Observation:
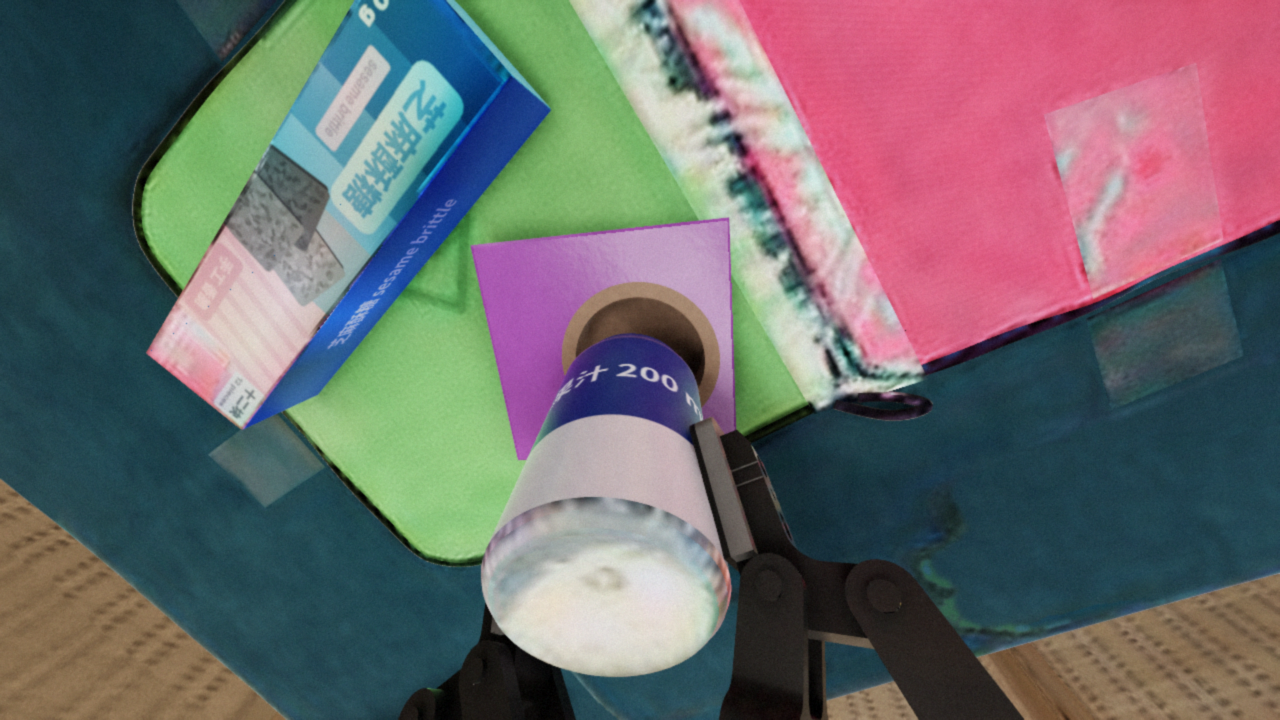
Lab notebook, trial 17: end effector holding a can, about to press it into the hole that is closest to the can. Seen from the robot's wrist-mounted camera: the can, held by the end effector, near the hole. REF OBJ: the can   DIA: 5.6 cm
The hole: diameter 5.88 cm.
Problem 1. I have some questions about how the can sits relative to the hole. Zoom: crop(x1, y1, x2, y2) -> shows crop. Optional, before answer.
crop(330, 210, 840, 720)
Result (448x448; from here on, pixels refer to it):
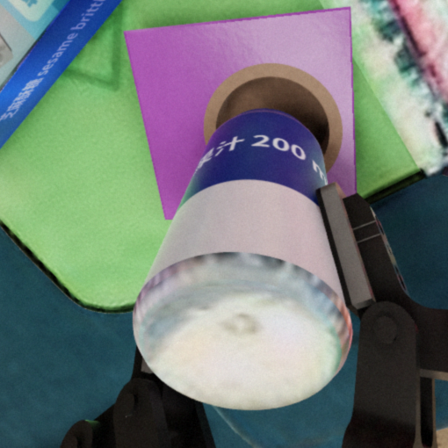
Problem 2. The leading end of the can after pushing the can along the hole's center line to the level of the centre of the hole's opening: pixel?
[267, 147]
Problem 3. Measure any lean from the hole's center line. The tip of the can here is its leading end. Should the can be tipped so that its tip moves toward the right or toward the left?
Its tip should move toward the right.
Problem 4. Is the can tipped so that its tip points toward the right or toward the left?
Its tip points toward the left.
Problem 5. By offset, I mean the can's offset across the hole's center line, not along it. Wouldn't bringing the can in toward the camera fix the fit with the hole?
Yes
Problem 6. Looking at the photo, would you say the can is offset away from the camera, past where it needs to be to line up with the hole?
Yes
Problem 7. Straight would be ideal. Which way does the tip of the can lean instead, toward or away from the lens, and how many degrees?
Toward the lens, 5.7°
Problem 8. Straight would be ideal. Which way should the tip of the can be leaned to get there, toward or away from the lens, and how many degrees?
Away from the lens, 5.7°
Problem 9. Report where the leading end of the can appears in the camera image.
[265, 154]
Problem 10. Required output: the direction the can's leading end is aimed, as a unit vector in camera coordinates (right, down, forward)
[0.05, -0.43, 0.90]
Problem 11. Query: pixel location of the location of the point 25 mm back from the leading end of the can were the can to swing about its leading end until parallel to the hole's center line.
[258, 175]
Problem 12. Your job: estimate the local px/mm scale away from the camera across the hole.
1.8
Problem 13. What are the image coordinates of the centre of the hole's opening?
[271, 133]
